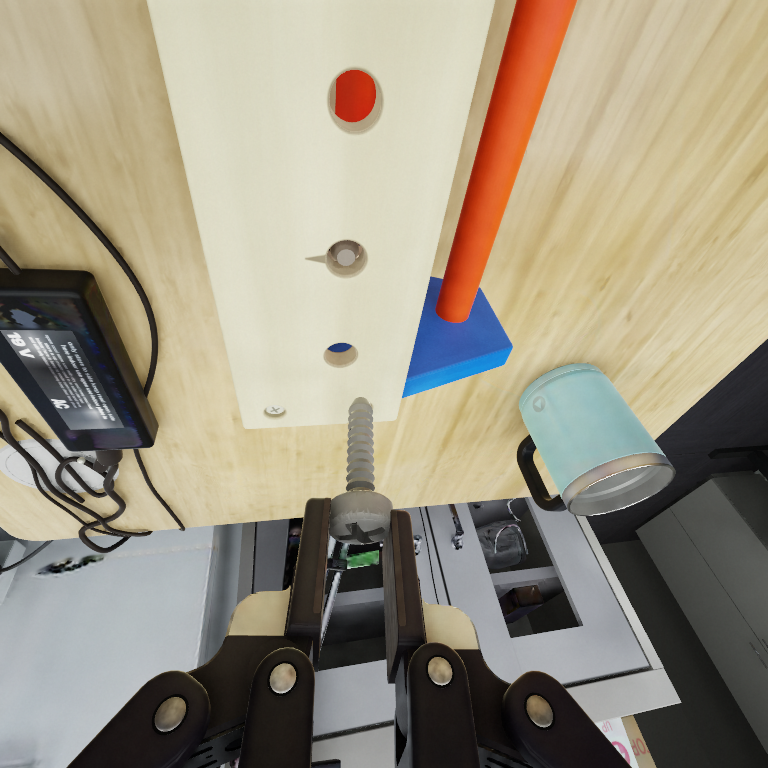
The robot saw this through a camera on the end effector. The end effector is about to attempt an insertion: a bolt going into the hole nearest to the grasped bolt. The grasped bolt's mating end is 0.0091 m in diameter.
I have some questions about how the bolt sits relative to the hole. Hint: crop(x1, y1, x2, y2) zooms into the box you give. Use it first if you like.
crop(270, 320, 480, 530)
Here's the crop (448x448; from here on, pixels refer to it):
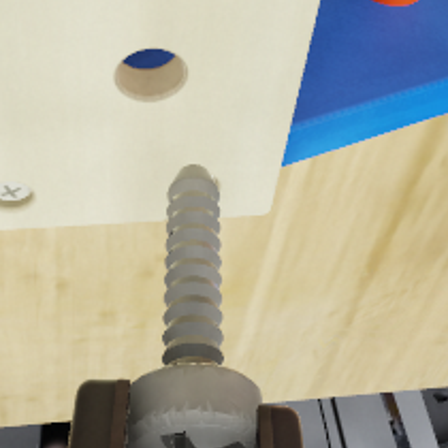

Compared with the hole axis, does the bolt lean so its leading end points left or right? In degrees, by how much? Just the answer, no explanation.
Right, 7°

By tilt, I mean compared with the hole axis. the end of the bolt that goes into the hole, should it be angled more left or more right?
left

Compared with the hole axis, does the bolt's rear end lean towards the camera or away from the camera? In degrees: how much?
Towards, 2°

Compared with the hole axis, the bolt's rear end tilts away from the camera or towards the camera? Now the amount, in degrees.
Towards, 2°

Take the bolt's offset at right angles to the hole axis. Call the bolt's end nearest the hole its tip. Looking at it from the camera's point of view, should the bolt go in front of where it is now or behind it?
front
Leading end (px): (193, 174)
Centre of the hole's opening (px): (151, 76)
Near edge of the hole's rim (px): (147, 50)
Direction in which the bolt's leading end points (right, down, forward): [-0.04, -0.72, 0.69]

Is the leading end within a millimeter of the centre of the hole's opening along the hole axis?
No
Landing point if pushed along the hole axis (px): (183, 111)
